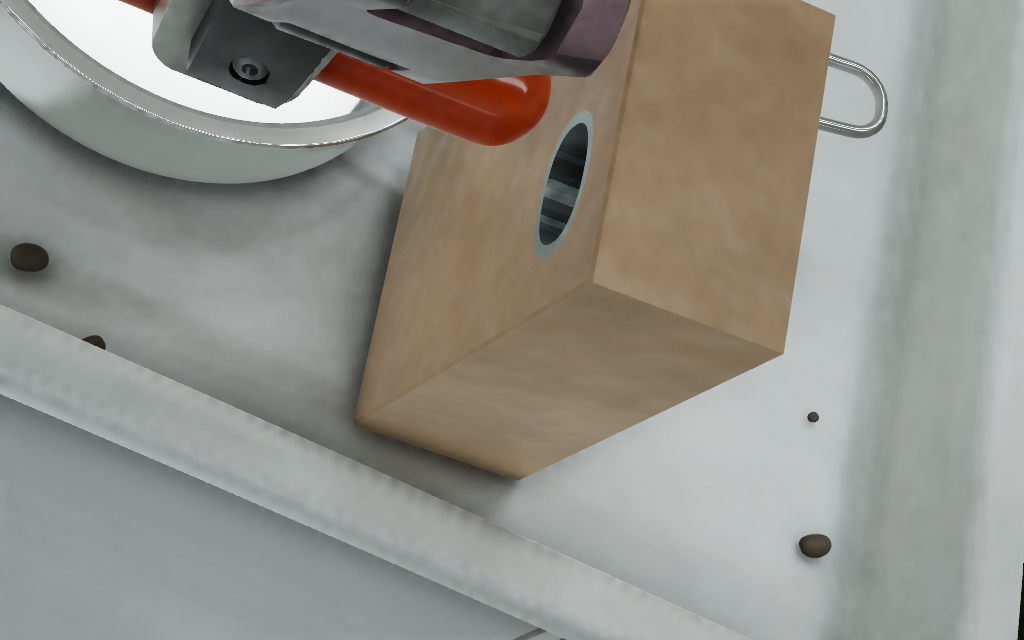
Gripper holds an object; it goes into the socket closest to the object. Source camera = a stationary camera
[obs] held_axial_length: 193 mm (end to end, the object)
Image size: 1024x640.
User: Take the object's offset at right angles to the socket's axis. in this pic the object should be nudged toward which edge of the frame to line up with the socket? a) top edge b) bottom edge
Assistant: b

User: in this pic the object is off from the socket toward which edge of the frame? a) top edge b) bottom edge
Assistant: a

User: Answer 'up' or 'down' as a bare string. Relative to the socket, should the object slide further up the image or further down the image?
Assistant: down

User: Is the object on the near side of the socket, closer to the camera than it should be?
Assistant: Yes
